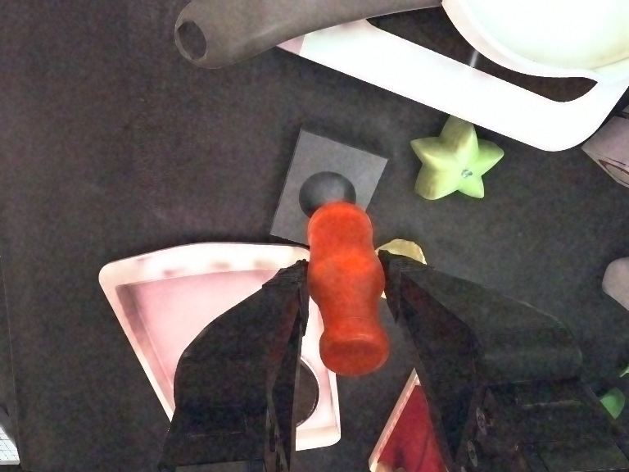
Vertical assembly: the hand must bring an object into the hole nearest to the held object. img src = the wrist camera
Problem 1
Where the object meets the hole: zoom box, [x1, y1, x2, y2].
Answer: [190, 60, 500, 370]
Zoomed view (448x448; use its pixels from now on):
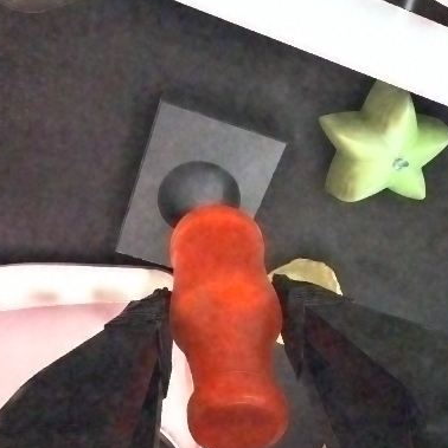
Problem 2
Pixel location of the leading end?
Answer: [216, 242]
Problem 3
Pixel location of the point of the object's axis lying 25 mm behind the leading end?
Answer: [222, 286]
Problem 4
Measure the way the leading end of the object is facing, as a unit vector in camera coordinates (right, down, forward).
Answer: [-0.01, -0.53, 0.85]
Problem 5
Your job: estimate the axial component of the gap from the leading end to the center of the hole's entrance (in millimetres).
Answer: 30
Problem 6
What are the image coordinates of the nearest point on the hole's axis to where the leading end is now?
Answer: [201, 234]
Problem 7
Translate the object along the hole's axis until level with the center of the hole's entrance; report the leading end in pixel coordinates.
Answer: [211, 206]
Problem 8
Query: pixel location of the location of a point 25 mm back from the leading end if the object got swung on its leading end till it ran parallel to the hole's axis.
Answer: [220, 282]
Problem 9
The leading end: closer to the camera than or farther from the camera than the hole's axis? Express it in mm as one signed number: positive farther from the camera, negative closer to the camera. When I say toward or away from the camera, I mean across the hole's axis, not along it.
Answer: 3
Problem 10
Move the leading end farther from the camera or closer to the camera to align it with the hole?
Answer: closer
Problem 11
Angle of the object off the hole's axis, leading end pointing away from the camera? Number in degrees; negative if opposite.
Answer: -4
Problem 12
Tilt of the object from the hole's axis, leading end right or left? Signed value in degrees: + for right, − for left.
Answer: -1
